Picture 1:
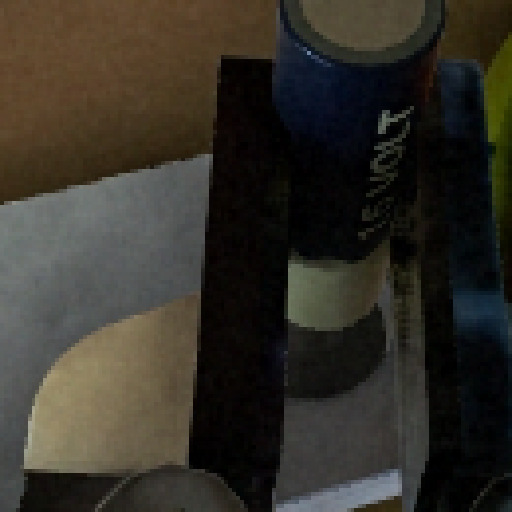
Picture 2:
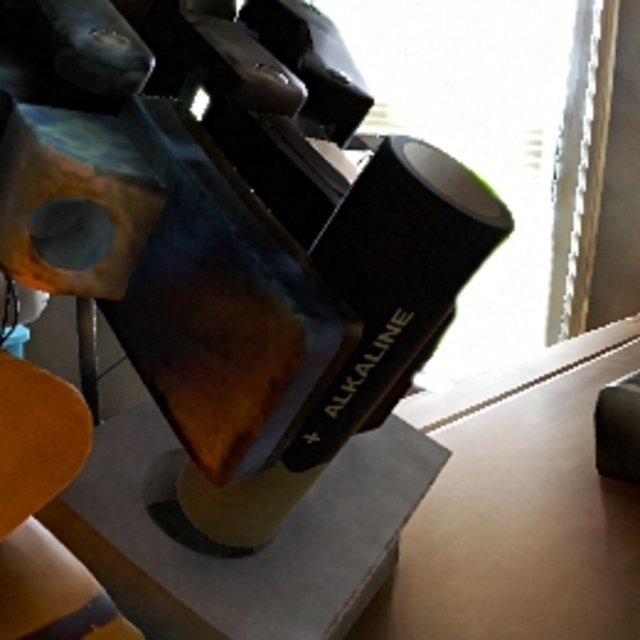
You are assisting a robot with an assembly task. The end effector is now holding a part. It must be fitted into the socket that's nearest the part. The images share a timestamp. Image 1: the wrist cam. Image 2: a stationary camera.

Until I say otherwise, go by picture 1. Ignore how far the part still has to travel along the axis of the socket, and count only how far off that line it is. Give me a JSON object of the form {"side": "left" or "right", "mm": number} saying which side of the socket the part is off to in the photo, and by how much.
{"side": "right", "mm": 0.8}

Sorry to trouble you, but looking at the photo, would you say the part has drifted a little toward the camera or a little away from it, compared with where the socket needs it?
away

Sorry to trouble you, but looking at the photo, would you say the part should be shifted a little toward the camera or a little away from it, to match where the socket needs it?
toward

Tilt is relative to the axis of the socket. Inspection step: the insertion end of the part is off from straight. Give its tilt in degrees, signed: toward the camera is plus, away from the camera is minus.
9°

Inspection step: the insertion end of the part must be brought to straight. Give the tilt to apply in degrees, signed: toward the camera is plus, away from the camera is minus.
-9°
